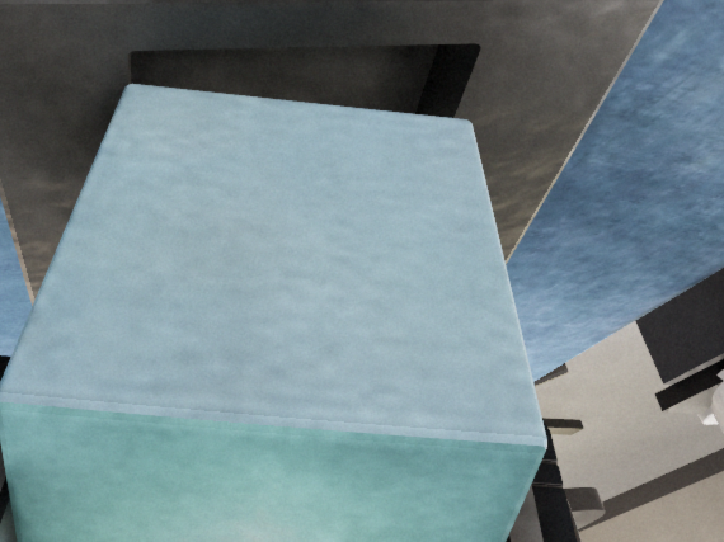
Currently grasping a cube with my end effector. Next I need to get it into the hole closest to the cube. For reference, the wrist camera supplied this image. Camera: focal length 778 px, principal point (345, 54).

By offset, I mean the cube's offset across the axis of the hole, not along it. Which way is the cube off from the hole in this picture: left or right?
left

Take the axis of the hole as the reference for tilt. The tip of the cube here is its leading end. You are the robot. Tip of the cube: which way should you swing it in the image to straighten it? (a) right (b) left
b

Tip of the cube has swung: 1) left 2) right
2

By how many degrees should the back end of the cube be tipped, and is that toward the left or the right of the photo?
9°, toward the right.

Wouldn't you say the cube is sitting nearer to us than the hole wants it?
Yes

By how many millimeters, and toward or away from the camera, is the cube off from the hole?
1.5 mm toward the camera.

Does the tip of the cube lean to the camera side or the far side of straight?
It leans to the far side, by 16°.

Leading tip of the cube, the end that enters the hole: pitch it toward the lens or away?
Toward the lens
